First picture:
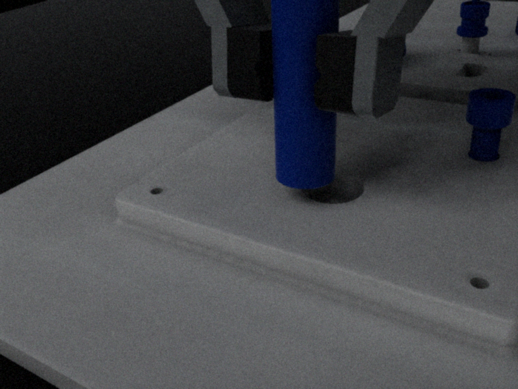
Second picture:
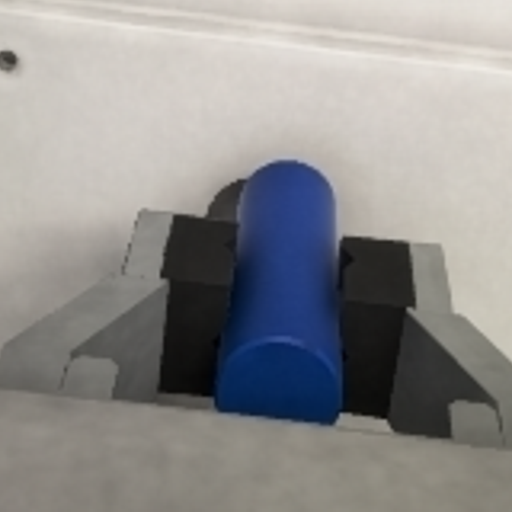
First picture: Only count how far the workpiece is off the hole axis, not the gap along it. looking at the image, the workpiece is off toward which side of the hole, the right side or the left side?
the left side
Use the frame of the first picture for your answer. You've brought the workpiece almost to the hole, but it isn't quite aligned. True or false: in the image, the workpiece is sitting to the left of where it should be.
True
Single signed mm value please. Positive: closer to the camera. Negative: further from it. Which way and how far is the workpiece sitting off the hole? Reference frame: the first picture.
4.2
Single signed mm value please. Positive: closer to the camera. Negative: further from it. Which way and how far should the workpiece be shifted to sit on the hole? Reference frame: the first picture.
-4.2
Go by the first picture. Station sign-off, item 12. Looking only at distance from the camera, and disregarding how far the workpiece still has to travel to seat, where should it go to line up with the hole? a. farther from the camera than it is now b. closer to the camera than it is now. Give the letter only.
a
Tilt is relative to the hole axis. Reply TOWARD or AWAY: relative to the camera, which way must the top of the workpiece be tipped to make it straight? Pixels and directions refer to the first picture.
TOWARD
